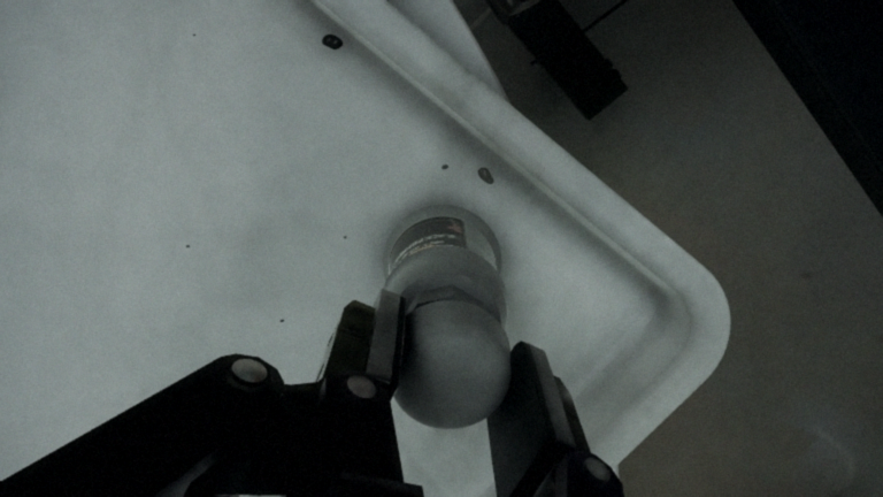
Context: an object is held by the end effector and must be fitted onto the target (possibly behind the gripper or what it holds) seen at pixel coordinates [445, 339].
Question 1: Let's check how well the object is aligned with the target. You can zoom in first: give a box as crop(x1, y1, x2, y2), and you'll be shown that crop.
crop(360, 260, 570, 470)
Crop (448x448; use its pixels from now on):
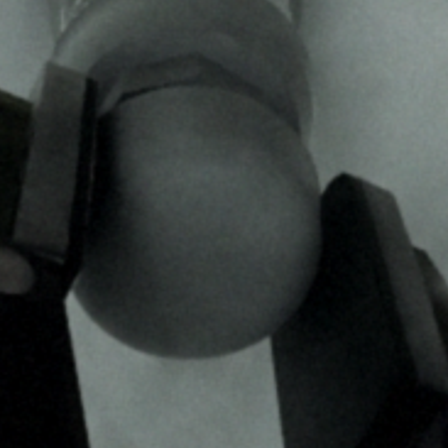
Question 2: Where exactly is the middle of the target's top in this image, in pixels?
(183, 169)
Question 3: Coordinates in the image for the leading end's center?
(187, 206)
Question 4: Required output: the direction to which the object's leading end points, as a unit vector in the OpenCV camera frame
[-0.04, -0.35, 0.94]
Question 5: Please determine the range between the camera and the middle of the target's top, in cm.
15.6 cm
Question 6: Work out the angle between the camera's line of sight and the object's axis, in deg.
31°
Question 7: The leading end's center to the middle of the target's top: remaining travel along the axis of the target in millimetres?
10 mm
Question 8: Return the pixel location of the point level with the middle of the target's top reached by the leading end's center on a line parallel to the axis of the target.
(185, 171)
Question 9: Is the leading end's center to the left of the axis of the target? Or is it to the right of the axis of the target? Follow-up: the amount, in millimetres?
0 mm
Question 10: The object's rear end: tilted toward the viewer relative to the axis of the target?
no
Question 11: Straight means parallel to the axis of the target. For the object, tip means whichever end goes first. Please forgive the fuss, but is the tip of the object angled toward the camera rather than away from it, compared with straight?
Yes
